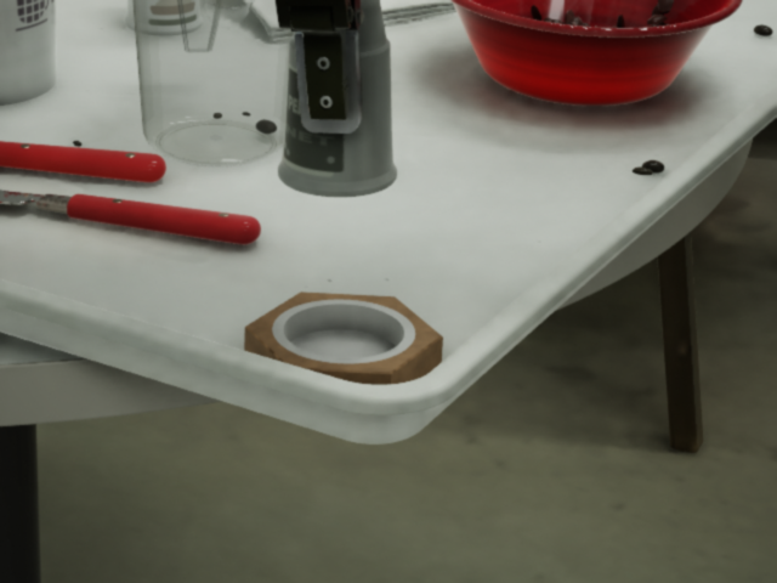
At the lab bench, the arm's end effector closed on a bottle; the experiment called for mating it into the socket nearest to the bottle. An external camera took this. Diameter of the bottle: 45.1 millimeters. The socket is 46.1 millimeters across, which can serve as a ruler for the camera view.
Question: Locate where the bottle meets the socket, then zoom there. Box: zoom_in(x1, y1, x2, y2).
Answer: zoom_in(140, 90, 510, 460)
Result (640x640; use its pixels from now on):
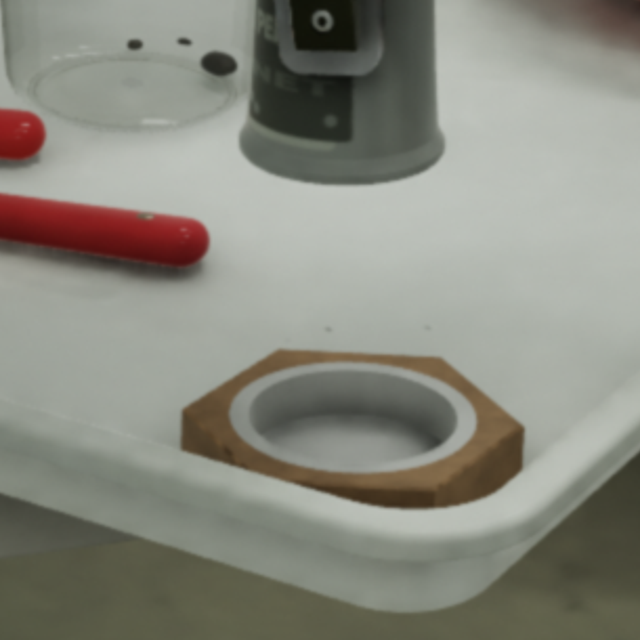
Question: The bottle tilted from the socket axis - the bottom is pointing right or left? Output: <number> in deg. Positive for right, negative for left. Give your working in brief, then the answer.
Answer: Bottom at (341, 148)
10 mm back along its center line: (342, 105)
If it were straight, that would be at (343, 105)
The difference has a component of 0.7 px left
At about 4.6 px/mm, that's 0.7 / 4.6 = 0.2 mm
Its top leans asin(0.2 / 10) = 1° that way, so its bottom points right
Answer: 1
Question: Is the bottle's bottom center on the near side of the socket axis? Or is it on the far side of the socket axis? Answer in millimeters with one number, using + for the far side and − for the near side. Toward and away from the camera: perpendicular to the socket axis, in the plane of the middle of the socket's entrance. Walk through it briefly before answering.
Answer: Bottom at (341, 148), socket at (353, 415)
Gap along the axis ≈ 55.7 mm
Pushed straight in, it lands at (333, 377)
Its miss has a component of 37.5 px to the far side
Scale that way ≈ 1.99 px/mm
Offset = 37.5 / 1.99 = 18.8 mm
Answer: 18.8
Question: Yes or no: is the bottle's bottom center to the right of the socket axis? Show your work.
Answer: Bottom at (341, 148), socket at (353, 415)
Gap along the axis ≈ 55.7 mm
Pushed straight in, it lands at (333, 377)
Its miss has a component of 20.9 px left
Scale that way ≈ 4.49 px/mm
Offset = 20.9 / 4.49 = 4.7 mm
Answer: No
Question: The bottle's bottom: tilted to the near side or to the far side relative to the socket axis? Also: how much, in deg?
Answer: Near side, 1°
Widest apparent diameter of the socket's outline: 209 px
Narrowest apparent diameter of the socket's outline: 93 px
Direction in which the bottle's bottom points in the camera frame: [-0.03, 0.91, 0.41]
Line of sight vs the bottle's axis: 69°
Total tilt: 2°
